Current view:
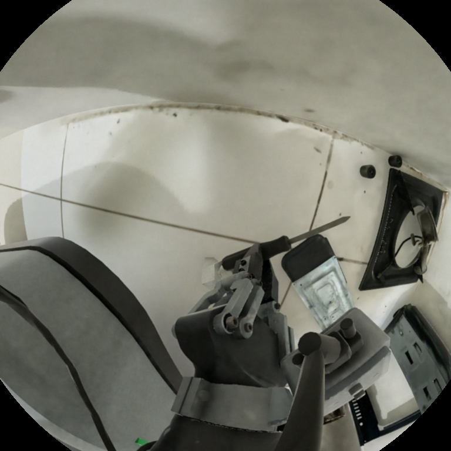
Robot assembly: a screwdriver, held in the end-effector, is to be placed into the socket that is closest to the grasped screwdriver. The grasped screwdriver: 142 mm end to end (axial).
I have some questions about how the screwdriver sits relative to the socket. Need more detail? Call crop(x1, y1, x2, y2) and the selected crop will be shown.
crop(200, 220, 300, 320)
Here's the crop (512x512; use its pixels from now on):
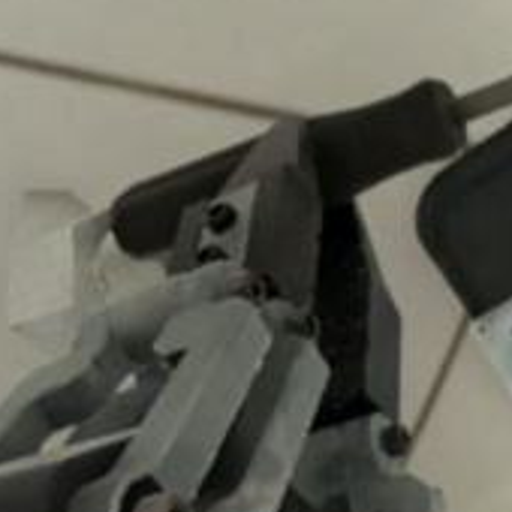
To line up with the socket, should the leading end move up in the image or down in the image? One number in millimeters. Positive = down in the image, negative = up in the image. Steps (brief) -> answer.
Leading end at (130, 228), socket at (130, 272)
Gap along the axis ≈ 2.4 mm
Pushed straight in, it lands at (123, 231)
Its miss has a component of 41.1 px up in the image
Scale that way ≈ 4.4 px/mm
Offset = 41.1 / 4.4 = 9.3 mm
Answer: 9.3
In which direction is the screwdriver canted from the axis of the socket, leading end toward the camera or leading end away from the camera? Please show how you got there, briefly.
If it were straight, the screwdriver would be seen about 41° from end-on
It's seen about 50° from end-on
Its back end leans 50 - 41 = 9° away from the camera, so its leading end points toward the camera
Answer: Toward
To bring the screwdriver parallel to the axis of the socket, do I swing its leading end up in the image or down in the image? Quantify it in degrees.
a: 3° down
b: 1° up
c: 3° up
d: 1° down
a
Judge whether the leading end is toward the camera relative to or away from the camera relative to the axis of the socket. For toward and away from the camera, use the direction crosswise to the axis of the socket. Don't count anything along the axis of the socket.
Away
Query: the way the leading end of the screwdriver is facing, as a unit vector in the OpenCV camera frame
[-0.73, 0.37, 0.58]
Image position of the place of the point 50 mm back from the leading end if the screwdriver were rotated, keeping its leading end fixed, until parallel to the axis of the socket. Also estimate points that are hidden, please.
(288, 158)
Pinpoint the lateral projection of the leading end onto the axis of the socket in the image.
(137, 270)
